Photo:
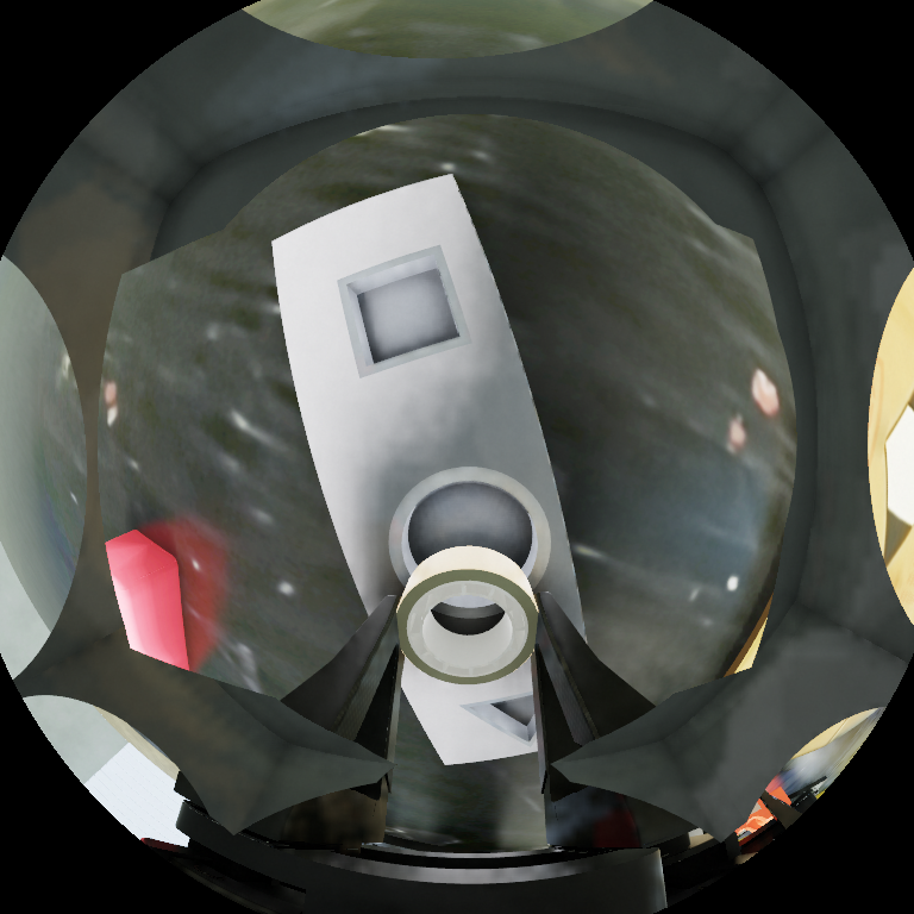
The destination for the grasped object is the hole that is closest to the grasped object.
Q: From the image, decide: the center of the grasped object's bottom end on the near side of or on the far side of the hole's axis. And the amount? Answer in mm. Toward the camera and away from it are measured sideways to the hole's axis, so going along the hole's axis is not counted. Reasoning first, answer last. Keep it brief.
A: Leading end at (468, 604), hole at (469, 548)
Gap along the axis ≈ 1.0 mm
Pushed straight in, it lands at (468, 602)
Its miss has a component of 54.5 px to the far side
Scale that way ≈ 2.79 px/mm
Offset = 54.5 / 2.79 = 19.5 mm
Answer: Far side, 19.5 mm
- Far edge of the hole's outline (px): (465, 607)
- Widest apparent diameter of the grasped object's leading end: 127 px
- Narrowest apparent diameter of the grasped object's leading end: 108 px
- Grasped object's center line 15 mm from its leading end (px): (467, 629)
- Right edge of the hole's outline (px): (537, 551)
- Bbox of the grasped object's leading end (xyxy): [405, 545, 532, 653]
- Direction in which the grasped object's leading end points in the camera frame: [0.04, -0.09, 1.00]
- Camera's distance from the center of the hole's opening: 10.8 cm
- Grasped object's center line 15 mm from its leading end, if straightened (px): (466, 629)
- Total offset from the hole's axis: 19.6 mm
